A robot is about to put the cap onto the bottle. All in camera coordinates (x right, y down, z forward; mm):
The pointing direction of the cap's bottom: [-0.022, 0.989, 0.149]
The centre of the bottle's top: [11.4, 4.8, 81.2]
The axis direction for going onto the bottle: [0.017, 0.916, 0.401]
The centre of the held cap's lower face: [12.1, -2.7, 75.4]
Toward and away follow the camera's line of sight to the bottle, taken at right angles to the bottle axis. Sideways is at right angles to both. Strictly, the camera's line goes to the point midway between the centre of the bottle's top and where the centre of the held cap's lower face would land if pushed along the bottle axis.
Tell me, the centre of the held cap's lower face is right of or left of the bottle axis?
right
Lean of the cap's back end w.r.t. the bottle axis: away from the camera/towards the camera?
away
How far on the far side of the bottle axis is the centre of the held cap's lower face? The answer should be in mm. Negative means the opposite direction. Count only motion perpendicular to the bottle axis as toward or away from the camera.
-2.1
